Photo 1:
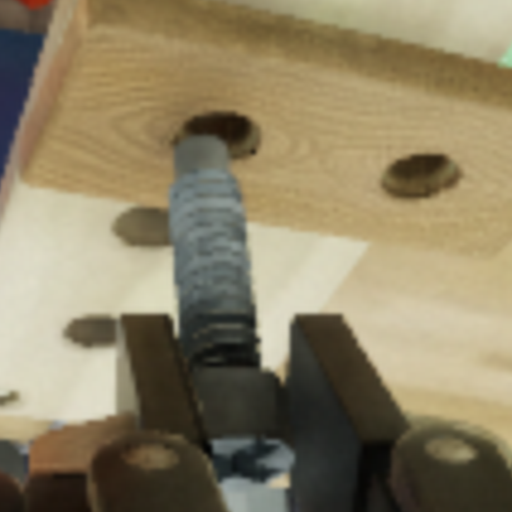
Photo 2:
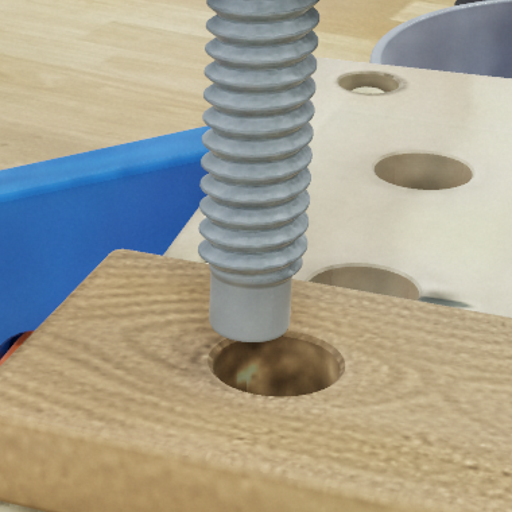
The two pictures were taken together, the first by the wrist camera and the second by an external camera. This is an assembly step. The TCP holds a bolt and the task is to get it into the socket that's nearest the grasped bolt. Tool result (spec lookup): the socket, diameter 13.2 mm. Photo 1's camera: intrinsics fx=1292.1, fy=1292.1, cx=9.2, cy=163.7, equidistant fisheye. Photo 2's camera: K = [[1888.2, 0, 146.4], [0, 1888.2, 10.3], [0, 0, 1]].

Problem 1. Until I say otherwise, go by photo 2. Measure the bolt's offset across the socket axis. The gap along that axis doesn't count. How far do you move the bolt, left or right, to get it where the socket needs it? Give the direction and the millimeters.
2.9 mm right

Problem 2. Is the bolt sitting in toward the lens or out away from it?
out

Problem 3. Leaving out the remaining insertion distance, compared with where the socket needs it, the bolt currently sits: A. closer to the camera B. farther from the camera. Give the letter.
B
